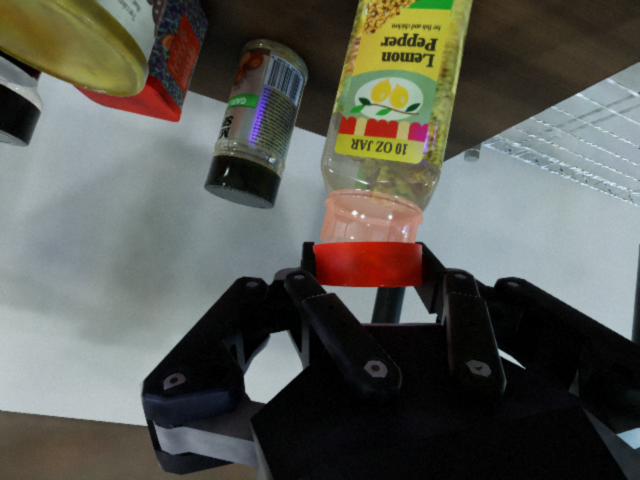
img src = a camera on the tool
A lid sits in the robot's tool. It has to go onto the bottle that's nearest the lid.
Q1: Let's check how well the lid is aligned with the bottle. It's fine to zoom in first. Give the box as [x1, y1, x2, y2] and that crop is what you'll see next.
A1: [280, 160, 460, 340]
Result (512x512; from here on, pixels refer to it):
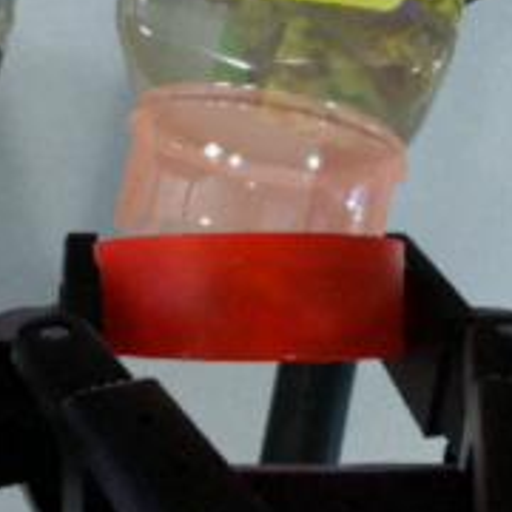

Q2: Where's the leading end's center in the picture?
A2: (244, 244)

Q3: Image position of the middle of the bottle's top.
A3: (261, 154)

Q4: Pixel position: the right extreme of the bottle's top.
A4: (405, 182)

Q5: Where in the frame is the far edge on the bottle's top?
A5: (255, 184)

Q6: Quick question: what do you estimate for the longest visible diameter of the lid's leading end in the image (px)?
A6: 308 px

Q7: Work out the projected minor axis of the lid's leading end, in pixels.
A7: 22 px

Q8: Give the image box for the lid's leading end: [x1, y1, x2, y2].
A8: [94, 231, 402, 253]

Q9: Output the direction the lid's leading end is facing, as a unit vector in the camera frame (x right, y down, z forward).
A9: [0.00, -1.00, 0.09]

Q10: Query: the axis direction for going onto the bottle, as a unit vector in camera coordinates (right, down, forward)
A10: [0.22, -0.97, 0.13]

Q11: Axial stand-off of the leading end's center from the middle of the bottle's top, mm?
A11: 17.3 mm

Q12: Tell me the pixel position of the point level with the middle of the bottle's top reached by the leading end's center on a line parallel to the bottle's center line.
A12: (262, 154)

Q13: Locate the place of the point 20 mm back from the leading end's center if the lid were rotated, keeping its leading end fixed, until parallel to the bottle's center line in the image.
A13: (221, 352)

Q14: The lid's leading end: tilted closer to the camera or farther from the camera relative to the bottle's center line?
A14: closer

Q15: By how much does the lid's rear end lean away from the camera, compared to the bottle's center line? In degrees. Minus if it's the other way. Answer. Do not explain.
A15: 4

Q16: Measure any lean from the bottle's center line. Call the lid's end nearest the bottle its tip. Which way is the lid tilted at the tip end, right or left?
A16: Left

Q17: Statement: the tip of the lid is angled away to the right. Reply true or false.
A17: false

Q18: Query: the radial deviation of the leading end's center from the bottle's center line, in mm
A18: 0.7 mm
